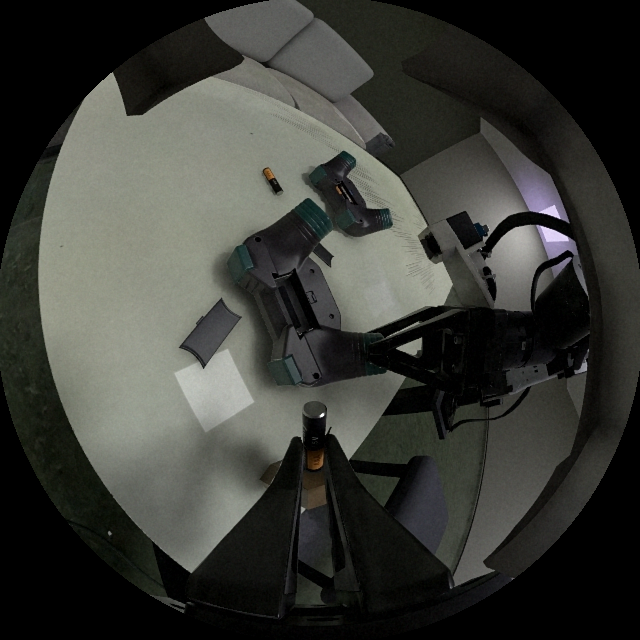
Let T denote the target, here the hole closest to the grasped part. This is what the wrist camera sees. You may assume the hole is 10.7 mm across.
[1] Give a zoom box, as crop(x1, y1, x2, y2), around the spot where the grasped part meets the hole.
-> crop(260, 410, 360, 510)
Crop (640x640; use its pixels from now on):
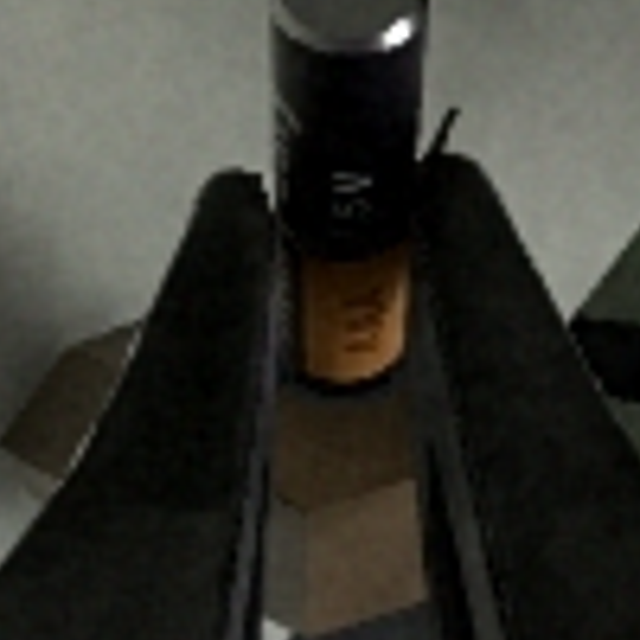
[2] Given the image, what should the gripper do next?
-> Move the grasped part 1.6 mm away from the camera. Then push it straight in.
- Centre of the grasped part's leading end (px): (341, 351)
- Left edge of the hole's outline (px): (277, 341)
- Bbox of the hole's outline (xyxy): [277, 294, 406, 396]
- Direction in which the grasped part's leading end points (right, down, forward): [-0.03, 0.93, 0.37]
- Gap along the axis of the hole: 1.4 mm
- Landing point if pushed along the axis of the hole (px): (340, 359)
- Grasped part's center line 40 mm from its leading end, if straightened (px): (354, 34)
